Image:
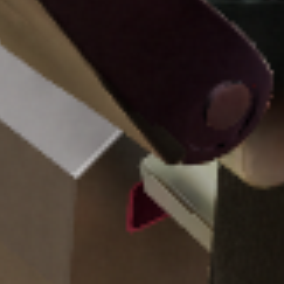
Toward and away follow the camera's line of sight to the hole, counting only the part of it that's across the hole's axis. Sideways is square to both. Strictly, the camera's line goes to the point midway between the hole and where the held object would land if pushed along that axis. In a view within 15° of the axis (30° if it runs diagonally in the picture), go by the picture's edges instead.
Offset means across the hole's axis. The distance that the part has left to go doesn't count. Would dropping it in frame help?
Yes

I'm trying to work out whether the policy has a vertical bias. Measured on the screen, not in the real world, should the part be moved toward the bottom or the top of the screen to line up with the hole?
Bottom

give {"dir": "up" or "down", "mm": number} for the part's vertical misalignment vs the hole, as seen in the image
{"dir": "up", "mm": 3}

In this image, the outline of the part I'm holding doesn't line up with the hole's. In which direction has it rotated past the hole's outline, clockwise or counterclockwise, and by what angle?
Counterclockwise, 15.8°.

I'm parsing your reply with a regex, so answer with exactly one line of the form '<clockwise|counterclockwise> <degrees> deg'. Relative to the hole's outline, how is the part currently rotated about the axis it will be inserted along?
counterclockwise 15.8 deg

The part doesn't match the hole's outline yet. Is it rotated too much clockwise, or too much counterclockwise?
It's rotated too much counterclockwise.

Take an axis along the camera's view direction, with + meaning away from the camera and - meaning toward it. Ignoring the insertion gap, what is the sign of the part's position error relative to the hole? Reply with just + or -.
-
